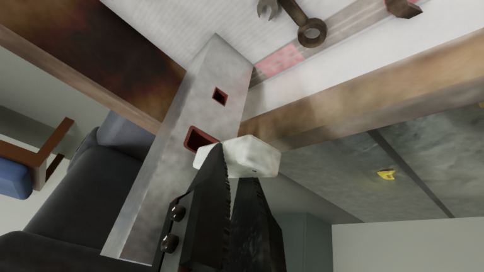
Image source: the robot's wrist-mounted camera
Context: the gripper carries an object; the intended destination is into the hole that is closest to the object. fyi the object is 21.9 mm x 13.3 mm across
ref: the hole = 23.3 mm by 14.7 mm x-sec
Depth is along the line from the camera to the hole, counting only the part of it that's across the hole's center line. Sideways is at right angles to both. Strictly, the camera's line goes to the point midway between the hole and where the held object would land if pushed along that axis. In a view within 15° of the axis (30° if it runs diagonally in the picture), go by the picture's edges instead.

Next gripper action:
Swing the object's rear end 8° toward the top of the picture and 7° away from the viewer, pivoting on its leading end. Turn it 4° clockwise, as seen from its rear end. Move the object 11.7 mm toward the top of the picture and 9.9 mm away from the viewer. Then guide it straight in.
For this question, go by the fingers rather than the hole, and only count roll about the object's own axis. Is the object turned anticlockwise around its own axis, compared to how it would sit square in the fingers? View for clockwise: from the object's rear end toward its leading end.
Yes
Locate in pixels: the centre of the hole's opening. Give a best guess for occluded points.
(204, 144)
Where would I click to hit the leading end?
(209, 163)
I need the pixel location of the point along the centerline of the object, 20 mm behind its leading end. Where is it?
(228, 160)
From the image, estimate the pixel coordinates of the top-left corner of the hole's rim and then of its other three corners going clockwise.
(193, 127), (221, 143), (216, 161), (186, 146)
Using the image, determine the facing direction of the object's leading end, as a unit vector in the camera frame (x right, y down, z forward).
[-0.62, 0.16, 0.77]
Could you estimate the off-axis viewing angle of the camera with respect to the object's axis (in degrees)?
30
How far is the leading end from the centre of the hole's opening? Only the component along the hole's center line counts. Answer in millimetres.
9.7 mm
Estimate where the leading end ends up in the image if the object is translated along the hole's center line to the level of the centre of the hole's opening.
(201, 166)
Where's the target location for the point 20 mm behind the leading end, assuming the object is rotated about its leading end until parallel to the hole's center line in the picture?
(229, 154)
